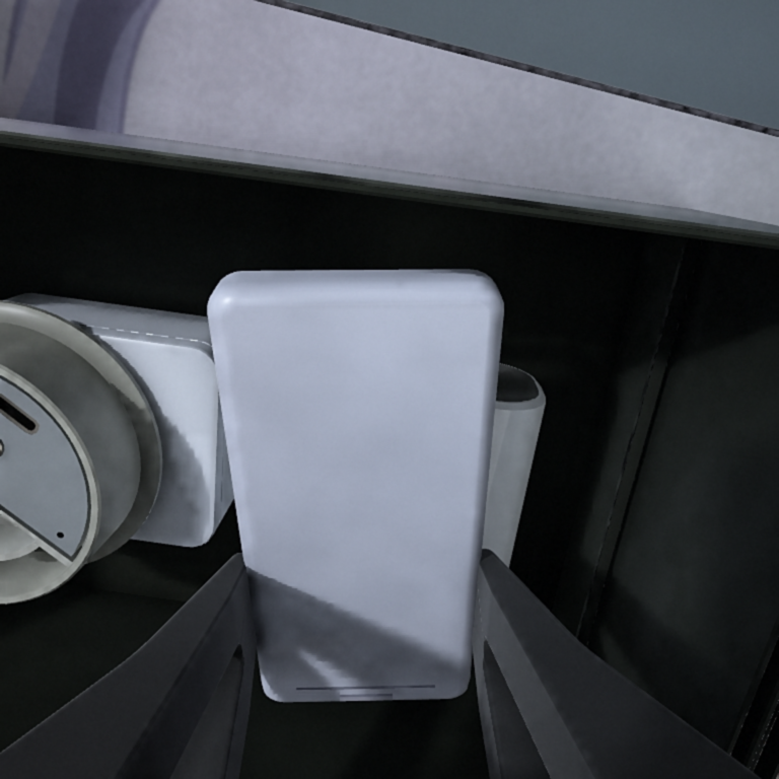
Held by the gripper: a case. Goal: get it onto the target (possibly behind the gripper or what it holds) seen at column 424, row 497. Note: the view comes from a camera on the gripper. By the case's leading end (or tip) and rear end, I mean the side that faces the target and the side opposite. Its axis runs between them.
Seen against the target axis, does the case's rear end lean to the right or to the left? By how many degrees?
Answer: 5.3 degrees right

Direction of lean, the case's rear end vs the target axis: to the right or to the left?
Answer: right

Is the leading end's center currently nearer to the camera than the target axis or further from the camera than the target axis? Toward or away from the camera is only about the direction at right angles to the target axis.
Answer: nearer

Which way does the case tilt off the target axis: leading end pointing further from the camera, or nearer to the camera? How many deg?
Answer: 9.2 degrees nearer

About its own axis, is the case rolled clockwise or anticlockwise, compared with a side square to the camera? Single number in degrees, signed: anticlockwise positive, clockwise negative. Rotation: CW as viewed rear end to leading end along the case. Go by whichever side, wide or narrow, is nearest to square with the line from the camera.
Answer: 2.1

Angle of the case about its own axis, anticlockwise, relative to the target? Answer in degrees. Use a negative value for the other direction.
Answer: 7.1

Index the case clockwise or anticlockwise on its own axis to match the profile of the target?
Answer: clockwise

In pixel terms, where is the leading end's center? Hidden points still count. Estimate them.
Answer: [362, 508]

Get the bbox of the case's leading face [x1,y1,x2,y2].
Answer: [210, 267, 500, 675]

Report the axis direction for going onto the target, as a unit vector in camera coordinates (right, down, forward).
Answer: [0.06, -0.34, 0.94]

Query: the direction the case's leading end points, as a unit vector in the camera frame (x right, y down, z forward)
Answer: [-0.02, -0.49, 0.87]

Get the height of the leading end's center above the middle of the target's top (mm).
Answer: 16

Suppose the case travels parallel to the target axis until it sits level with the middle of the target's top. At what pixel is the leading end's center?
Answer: [370, 465]
